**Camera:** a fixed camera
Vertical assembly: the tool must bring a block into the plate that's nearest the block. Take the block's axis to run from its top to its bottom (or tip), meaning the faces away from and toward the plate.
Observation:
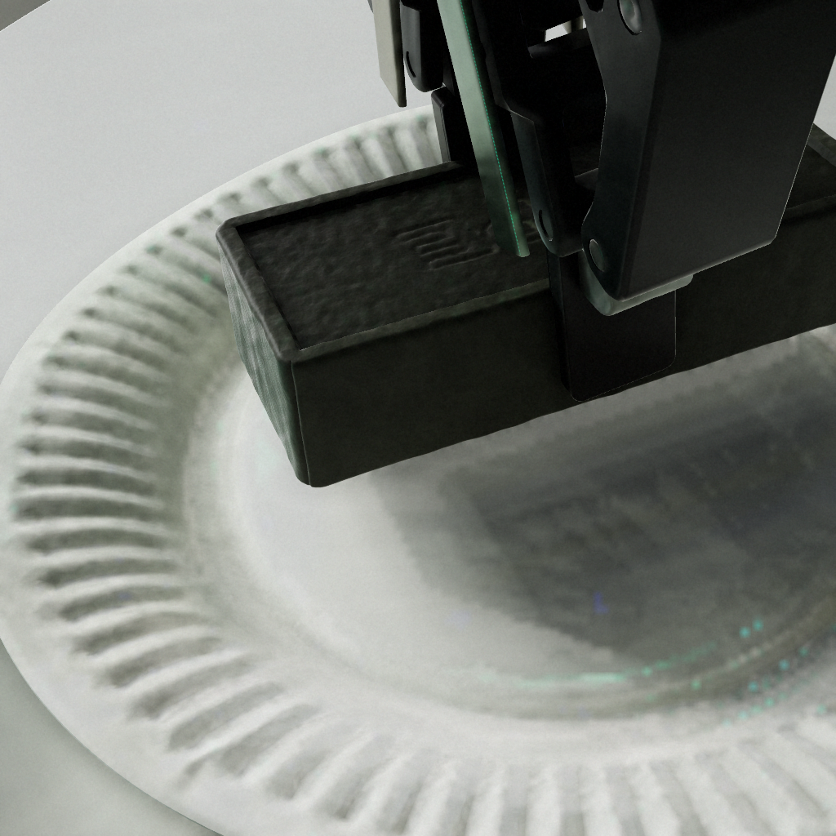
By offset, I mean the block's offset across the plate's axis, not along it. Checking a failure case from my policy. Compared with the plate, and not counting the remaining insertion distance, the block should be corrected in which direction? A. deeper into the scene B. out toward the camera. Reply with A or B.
B
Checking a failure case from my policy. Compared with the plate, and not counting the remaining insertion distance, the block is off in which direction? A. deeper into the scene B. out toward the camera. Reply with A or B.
A
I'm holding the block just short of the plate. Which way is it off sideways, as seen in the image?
Right.
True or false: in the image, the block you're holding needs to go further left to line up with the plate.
True
